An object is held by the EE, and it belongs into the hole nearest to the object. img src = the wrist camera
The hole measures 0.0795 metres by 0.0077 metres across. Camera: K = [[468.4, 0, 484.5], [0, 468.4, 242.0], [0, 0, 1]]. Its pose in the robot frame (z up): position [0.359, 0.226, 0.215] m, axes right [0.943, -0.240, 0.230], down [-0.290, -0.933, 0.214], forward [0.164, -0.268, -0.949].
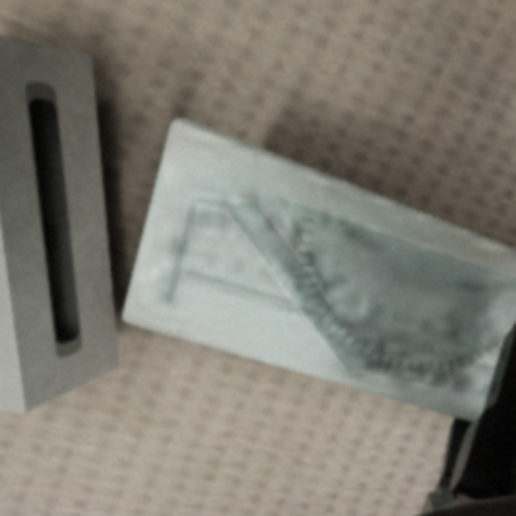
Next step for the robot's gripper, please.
Tilt the object's tail end 14 degrees up in the image and 23 degrees toward the camera, pivoting on its leading end. Roll it 4 degrees clockwise, as seen from its tail end. Move the object 4.9 mm down in the image and 13.4 mm toward the camera. Then push it straight in.
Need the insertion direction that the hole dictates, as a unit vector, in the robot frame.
[-0.87, 0.30, -0.39]
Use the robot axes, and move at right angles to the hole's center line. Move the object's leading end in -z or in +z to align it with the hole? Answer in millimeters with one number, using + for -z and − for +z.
-13.1
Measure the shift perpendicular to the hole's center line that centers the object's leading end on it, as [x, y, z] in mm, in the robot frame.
[-5.7, 0.7, 13.1]
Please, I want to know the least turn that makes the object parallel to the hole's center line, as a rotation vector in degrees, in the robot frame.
[-13, -14, 18]
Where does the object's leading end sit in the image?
(147, 223)
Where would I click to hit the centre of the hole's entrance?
(56, 226)
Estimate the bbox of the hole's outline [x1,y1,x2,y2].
[27, 97, 80, 346]
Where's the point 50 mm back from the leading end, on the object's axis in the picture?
(292, 273)
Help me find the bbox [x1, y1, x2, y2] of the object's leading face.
[117, 115, 179, 321]
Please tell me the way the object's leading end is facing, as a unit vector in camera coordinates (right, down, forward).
[-0.91, -0.36, -0.22]
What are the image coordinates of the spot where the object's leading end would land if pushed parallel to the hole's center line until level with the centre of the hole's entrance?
(98, 217)
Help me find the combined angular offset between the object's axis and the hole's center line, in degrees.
26 degrees
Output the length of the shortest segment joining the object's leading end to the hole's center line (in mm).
14.3 mm
